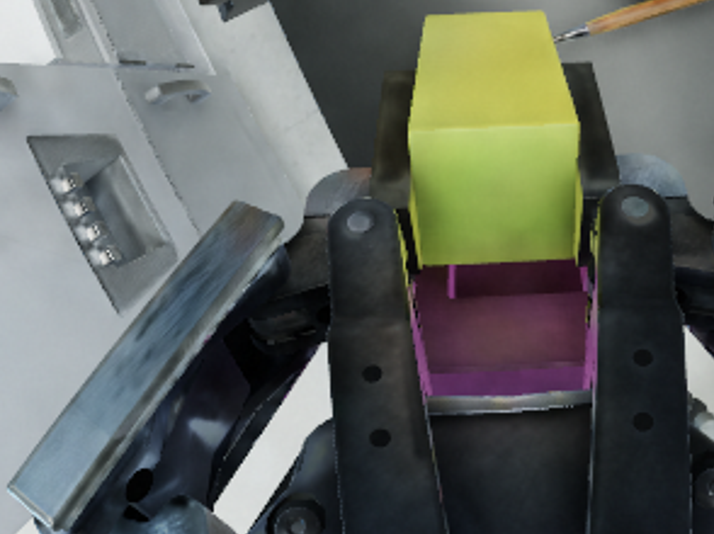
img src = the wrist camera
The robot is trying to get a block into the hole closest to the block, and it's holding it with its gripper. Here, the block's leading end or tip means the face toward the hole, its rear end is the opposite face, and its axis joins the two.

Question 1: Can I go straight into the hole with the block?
No. Tilt the block's rear end 6° to the near side, pivoting on its leading end. Move the block 5 mm right. Then push it straight in.
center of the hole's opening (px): (515, 197)
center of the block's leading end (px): (492, 180)
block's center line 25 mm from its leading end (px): (489, 79)
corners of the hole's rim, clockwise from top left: (452, 126), (564, 121), (598, 290), (448, 298)
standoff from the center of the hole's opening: 6 mm
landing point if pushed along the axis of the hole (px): (493, 199)
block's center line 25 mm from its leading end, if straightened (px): (489, 85)
